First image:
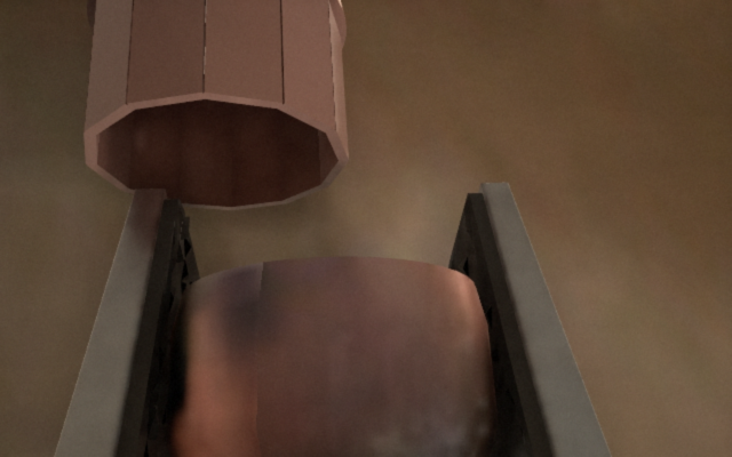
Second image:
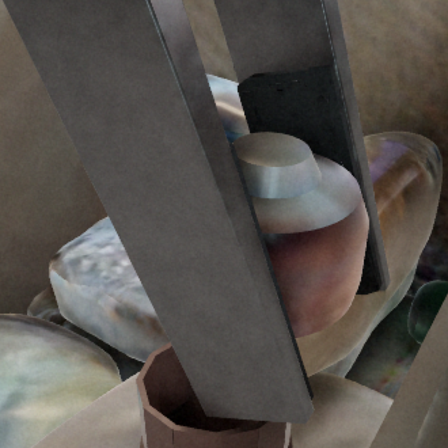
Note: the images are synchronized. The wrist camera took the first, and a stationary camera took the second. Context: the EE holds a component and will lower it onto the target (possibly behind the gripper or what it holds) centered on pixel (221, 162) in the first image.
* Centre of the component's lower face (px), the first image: [330, 299]
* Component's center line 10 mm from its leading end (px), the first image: [332, 375]
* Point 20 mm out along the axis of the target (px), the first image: [219, 307]
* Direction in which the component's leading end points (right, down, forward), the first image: [-0.04, -0.94, 0.34]
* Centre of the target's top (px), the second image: [217, 379]
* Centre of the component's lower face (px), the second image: [265, 283]
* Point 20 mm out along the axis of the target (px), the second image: [216, 305]
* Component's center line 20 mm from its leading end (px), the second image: [269, 199]
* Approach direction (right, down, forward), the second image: [-0.09, 0.75, 0.65]
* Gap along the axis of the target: 18.7 mm
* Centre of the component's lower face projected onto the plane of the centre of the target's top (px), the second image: [262, 349]
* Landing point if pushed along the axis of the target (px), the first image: [324, 172]
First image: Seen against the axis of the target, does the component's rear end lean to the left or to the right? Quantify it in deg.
1° left
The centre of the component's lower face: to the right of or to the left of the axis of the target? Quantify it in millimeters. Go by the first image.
14.2 mm right
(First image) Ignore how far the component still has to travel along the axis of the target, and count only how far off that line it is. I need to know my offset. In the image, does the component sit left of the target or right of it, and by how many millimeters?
Right of it, 14.2 mm
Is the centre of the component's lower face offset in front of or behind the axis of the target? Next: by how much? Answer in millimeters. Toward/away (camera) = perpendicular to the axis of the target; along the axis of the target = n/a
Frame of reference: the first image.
3.5 mm behind
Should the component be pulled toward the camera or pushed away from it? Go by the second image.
pulled
